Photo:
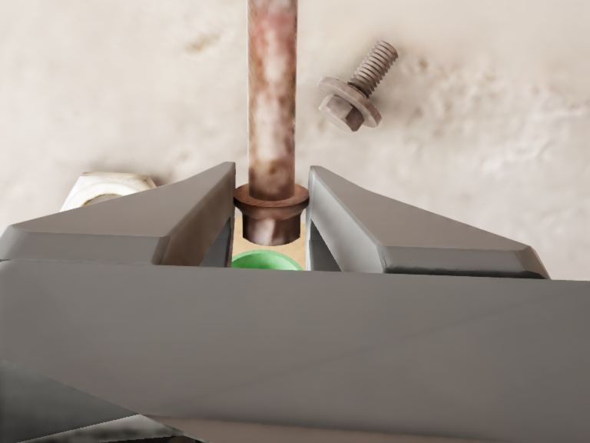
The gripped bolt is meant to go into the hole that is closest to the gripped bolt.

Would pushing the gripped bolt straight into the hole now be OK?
Not yet. Swing the gripped bolt's tail end 31 deg toward the viewer, pivoting on its leading end. Move the gripped bolt 3.0 mm to the left and 5.5 mm toward the viewer. Then guide it straight in.
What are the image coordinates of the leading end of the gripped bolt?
[271, 234]
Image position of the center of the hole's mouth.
[259, 292]
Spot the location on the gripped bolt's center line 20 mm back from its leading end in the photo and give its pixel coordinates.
[271, 149]
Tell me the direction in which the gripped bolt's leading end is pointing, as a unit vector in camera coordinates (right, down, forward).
[-0.02, 0.92, 0.38]
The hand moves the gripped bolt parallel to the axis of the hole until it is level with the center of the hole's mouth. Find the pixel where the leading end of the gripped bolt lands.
[271, 272]
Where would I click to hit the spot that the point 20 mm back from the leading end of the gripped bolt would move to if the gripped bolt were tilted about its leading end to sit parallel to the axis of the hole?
[270, 178]
